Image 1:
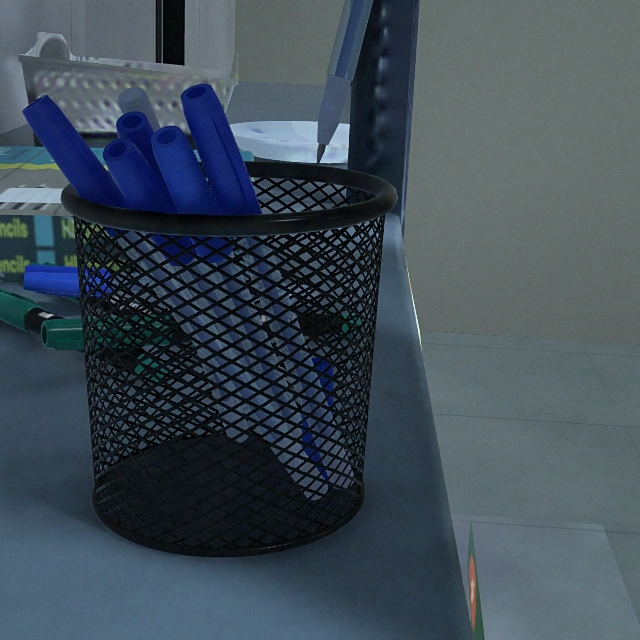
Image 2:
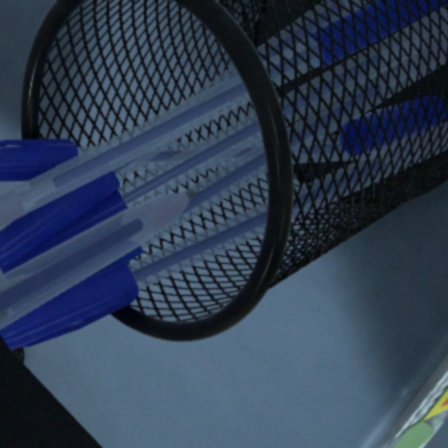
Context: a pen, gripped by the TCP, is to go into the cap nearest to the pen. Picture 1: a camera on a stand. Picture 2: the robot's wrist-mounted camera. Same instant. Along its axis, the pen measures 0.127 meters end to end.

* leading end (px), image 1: x=317, y=164
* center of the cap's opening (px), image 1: x=317, y=361
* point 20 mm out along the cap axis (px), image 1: x=318, y=297
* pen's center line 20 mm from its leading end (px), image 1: x=335, y=95
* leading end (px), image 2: x=195, y=192
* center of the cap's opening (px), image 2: x=354, y=137
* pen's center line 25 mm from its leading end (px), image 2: x=136, y=225
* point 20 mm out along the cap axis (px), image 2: x=306, y=154
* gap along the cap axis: 58.8 mm
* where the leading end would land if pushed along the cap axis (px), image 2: x=352, y=136
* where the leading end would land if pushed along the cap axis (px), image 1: x=315, y=362

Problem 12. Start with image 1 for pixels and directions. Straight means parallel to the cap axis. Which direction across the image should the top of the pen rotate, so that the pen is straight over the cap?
Left

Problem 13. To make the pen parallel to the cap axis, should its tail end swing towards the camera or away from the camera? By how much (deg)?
7° towards

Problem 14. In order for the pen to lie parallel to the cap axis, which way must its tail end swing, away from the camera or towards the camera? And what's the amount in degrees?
7° towards

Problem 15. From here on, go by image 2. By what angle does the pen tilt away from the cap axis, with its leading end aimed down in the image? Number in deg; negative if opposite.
-5

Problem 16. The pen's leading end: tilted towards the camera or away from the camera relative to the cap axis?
away
